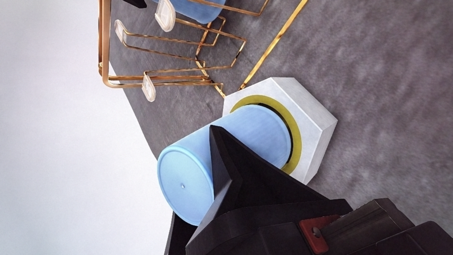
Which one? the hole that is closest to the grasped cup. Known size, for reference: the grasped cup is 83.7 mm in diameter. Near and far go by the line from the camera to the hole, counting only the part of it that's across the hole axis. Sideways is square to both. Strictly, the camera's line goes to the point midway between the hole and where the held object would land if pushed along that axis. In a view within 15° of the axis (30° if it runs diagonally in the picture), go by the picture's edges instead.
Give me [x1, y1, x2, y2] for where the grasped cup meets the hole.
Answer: [130, 5, 380, 255]
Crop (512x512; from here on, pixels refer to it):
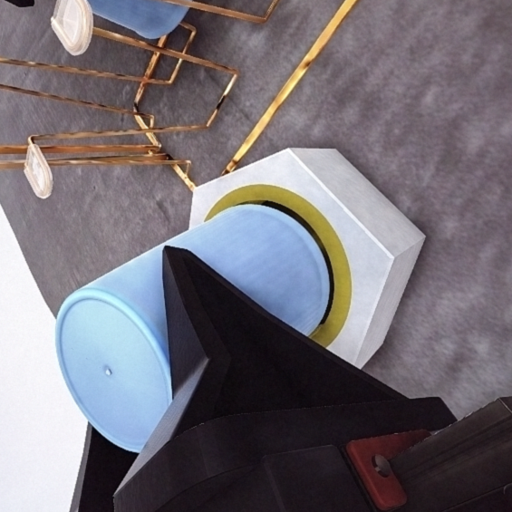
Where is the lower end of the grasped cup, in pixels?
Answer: (253, 278)
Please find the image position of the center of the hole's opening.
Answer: (260, 275)
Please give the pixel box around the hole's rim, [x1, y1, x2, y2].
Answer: [205, 199, 334, 346]
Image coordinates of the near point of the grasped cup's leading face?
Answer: (320, 248)
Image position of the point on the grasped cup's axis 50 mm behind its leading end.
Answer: (205, 309)
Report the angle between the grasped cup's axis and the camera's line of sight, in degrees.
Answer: 31 deg
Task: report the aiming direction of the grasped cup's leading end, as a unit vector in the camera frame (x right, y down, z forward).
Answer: [0.56, -0.22, 0.80]
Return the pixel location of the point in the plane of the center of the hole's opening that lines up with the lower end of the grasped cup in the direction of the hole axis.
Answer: (261, 274)
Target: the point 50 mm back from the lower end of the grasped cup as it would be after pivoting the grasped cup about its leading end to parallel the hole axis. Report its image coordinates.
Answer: (190, 305)
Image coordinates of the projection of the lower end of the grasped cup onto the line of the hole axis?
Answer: (252, 278)
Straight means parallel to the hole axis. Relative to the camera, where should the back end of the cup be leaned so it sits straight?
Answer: Away from the camera
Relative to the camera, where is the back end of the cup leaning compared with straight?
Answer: Toward the camera
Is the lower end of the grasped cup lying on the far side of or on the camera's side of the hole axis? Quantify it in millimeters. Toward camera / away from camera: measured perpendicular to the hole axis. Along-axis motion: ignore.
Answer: Camera's side, 0.5 mm
